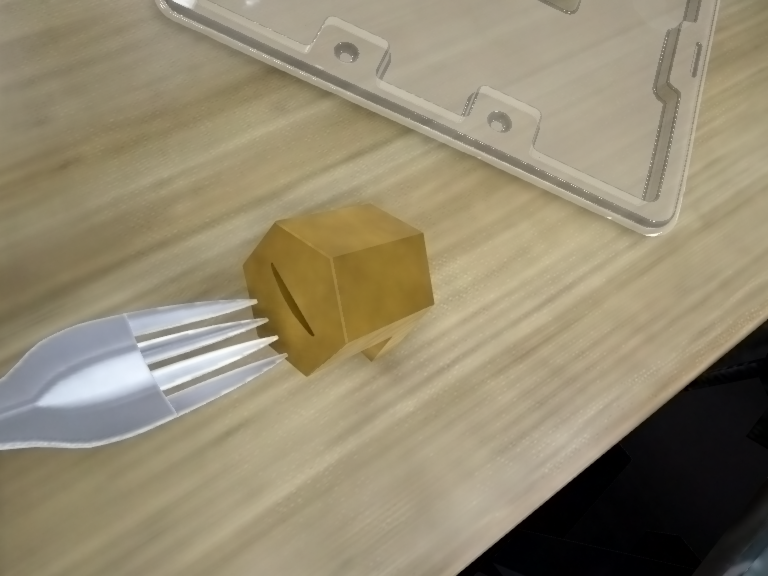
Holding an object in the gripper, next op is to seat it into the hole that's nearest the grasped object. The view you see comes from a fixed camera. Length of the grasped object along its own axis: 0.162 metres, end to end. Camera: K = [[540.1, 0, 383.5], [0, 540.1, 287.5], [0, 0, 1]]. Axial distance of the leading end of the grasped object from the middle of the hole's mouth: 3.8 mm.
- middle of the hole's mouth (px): (290,301)
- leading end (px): (273,327)
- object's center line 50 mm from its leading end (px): (80,390)
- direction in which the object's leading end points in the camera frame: [0.61, -0.19, 0.77]
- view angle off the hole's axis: 53°
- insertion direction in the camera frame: [0.64, -0.24, 0.73]
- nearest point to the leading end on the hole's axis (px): (279,304)
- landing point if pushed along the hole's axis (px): (283,323)
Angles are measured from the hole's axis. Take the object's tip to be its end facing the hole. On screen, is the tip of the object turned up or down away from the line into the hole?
down
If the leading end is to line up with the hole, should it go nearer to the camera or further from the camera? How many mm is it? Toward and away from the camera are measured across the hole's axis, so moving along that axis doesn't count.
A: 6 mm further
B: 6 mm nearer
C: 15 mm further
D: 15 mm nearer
B
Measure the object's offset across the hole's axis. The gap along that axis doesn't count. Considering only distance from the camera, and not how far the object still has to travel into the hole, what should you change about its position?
Move it closer to the camera
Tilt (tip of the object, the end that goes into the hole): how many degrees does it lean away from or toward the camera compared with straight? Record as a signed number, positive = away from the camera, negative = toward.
3°
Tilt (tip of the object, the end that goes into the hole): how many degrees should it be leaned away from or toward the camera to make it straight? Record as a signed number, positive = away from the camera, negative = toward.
-3°
